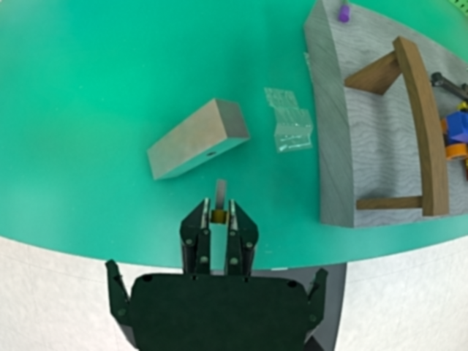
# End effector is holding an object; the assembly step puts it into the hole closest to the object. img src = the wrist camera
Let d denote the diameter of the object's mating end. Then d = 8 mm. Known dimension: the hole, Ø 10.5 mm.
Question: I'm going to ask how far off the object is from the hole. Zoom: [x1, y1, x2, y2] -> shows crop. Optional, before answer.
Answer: [170, 130, 270, 230]
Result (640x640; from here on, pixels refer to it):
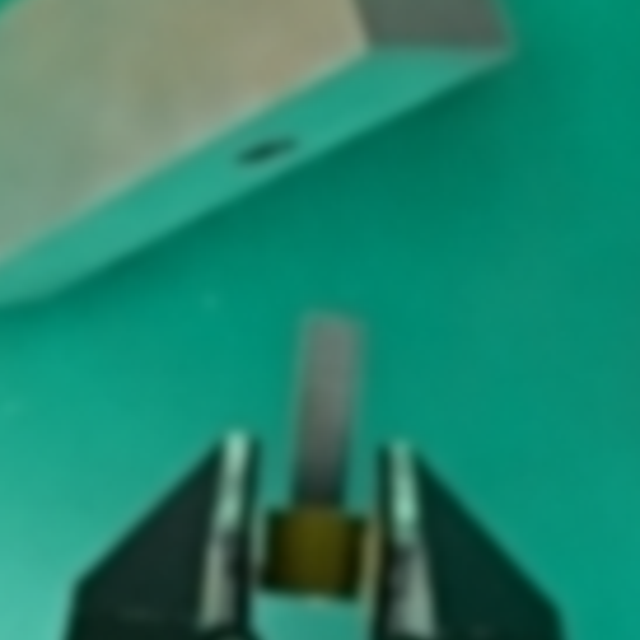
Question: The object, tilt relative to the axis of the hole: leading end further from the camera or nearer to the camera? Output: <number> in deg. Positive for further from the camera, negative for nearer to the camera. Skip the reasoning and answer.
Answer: 6
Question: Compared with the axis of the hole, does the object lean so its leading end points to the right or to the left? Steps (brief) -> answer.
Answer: Leading end at (334, 321)
30 mm back along its center line: (313, 537)
If it were straight, that would be at (399, 527)
The difference has a component of 83.9 px to the left
At about 7.31 px/mm, that's 83.9 / 7.31 = 11.5 mm
Its tail end leans asin(11.5 / 30) = 23° that way, so its leading end points to the right
Answer: right
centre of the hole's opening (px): (265, 152)
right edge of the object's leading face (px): (362, 323)
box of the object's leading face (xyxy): [305, 315, 362, 326]
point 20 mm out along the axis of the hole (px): (305, 283)
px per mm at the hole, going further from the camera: 1.5
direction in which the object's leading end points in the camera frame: [0.08, -0.98, 0.21]
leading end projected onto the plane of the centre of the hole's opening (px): (278, 140)
